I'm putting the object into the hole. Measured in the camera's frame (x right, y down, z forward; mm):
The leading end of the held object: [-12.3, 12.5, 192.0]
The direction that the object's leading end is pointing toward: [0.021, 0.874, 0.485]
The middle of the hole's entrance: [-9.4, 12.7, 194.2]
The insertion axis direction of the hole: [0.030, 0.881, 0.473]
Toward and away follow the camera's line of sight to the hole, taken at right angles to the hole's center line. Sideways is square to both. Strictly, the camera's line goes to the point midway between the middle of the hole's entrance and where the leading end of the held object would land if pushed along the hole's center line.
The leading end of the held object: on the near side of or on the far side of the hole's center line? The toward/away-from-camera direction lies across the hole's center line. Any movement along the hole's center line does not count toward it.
Near side
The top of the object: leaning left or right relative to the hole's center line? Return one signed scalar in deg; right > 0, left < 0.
0
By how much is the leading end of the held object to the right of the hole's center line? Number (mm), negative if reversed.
-3.1
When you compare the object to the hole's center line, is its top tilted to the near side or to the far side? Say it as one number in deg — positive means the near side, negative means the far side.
1
